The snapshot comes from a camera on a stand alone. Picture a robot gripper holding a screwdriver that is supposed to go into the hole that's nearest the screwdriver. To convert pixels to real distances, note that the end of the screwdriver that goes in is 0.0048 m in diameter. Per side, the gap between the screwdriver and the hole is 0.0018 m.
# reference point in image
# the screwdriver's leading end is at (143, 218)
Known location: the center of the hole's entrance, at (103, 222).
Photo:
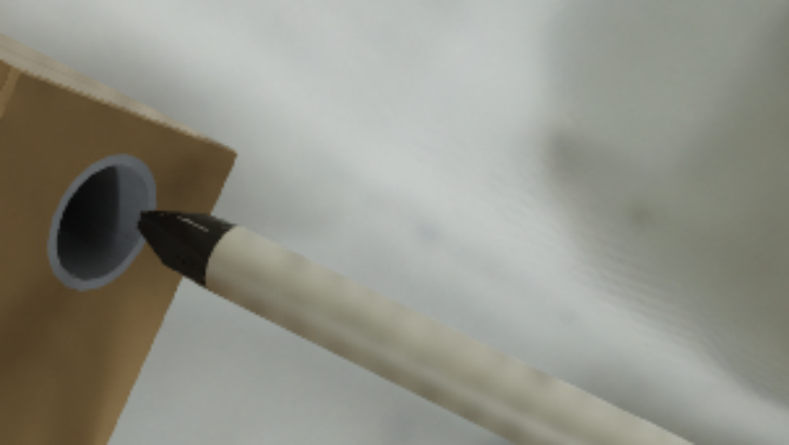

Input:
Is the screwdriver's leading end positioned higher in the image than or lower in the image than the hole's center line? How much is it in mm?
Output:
higher, 1.6 mm

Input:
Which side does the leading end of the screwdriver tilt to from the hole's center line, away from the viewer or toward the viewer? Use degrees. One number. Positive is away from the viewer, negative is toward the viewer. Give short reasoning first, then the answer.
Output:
If it were straight, the screwdriver would be seen about 51° from end-on
It's seen about 62° from end-on
Its rear end leans 62 - 51 = 11° away from the viewer, so its leading end points toward the viewer
Answer: -11

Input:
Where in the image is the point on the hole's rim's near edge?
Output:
(67, 203)

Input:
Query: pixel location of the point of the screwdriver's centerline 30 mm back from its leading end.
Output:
(526, 408)

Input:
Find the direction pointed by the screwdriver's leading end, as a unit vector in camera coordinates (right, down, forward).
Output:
[-0.82, -0.40, 0.40]

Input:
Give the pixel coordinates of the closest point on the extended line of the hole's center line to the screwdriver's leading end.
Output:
(124, 234)

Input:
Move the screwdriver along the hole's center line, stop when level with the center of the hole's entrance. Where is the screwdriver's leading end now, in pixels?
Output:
(122, 207)
